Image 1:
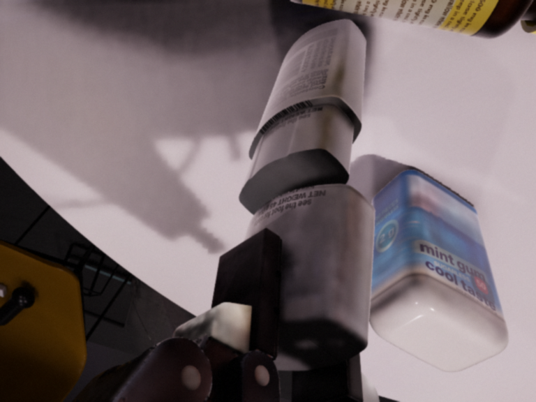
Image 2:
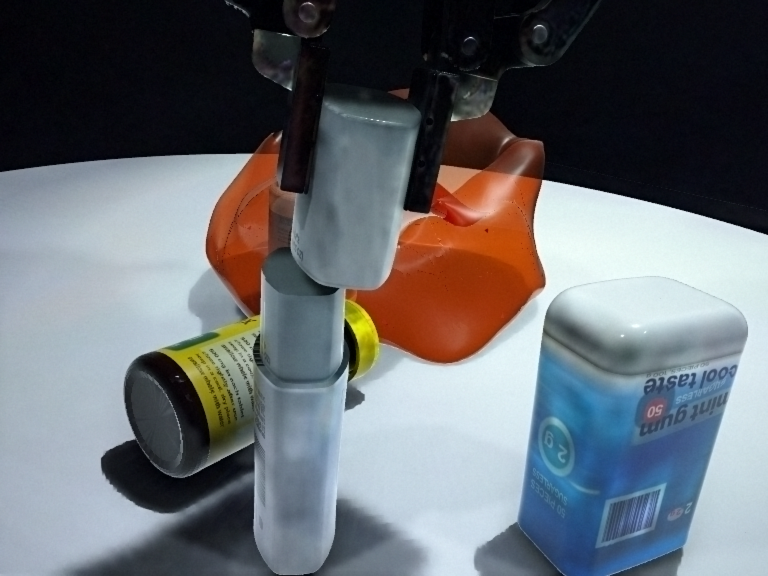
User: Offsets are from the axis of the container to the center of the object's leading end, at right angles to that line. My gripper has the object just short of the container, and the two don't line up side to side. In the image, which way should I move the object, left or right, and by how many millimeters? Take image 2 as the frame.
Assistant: Left, 10.8 mm
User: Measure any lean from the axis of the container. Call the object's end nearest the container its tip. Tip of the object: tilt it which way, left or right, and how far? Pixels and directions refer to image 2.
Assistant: 5° to the right
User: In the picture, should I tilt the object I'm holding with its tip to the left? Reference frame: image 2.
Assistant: No
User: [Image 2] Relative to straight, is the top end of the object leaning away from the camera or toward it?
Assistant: It leans 4 degrees toward the camera.
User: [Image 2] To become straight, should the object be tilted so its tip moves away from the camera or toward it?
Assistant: It should be tilted so its tip moves toward the camera.
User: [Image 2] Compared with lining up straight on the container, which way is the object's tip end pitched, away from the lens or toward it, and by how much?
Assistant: Away from the lens, 4°
